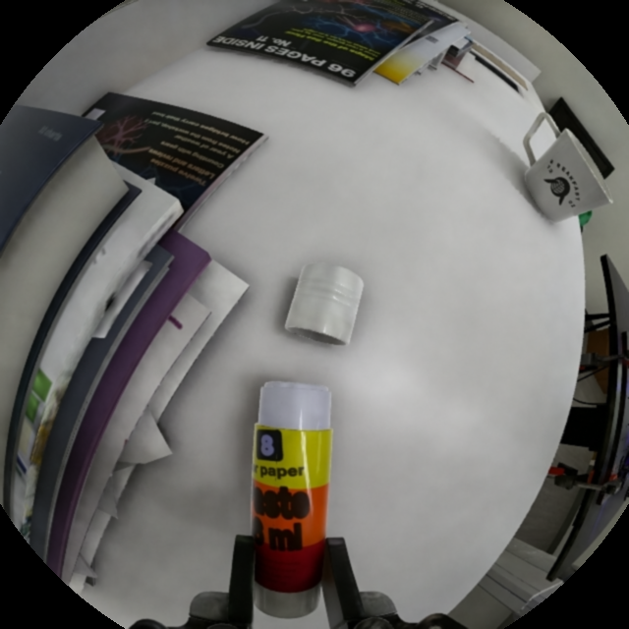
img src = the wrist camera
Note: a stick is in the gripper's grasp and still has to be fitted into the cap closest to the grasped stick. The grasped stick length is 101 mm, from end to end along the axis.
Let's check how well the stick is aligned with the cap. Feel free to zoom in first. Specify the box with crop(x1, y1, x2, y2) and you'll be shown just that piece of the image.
crop(100, 200, 490, 590)
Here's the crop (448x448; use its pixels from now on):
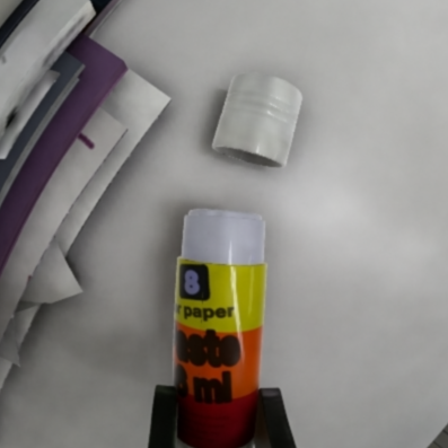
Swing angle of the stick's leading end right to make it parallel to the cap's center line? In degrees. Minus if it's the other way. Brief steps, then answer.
Leading end at (225, 213)
50 mm back along its center line: (217, 354)
If it were straight, that would be at (189, 340)
The difference has a component of 30.1 px right
At about 2.92 px/mm, that's 30.1 / 2.92 = 10.3 mm
Its rear end leans asin(10.3 / 50) = 12° that way, so its leading end points left
=> +12
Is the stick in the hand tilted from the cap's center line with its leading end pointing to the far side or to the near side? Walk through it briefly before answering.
If it were straight, the stick would be seen about 94° from end-on
It's seen about 85° from end-on
Its rear end leans 94 - 85 = 9° to the near side, so its leading end points to the far side
=> far side
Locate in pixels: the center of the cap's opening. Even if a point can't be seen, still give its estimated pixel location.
(248, 157)
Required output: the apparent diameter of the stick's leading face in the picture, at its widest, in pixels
73 px
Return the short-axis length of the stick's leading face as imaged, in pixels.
6 px
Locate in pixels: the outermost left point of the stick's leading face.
(189, 210)
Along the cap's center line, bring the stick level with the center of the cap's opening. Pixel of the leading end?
(242, 151)
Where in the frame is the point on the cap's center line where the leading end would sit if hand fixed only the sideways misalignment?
(232, 213)
